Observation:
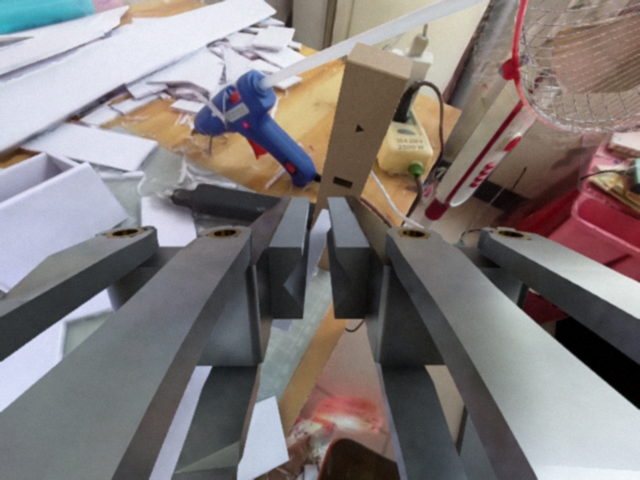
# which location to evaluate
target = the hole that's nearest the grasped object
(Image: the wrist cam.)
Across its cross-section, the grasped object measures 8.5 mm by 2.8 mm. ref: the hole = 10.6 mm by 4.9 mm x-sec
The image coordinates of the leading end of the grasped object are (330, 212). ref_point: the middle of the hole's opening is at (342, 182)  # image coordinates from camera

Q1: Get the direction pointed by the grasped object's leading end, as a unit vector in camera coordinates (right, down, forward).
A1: [0.30, -0.68, 0.66]
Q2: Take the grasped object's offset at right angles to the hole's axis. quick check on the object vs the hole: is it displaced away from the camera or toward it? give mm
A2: away from the camera, 4 mm
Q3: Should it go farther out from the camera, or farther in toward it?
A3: Farther in toward the camera, 4 mm.
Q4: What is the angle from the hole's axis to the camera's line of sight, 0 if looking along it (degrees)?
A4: 43
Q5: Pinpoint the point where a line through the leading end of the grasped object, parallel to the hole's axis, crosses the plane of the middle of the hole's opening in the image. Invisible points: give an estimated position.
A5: (339, 187)
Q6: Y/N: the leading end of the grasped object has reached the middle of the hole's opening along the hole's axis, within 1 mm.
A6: no
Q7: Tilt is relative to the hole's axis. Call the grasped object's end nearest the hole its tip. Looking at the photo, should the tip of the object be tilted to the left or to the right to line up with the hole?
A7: To the left.
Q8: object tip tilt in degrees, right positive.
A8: 2
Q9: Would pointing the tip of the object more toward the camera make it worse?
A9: No
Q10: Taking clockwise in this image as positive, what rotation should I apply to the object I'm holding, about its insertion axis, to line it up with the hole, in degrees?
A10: +9°
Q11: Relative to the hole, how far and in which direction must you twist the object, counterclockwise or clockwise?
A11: Twist it 9° clockwise.
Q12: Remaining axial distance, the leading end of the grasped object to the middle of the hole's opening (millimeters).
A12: 19 mm
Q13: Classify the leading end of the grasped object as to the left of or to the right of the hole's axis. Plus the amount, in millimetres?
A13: 1 mm left
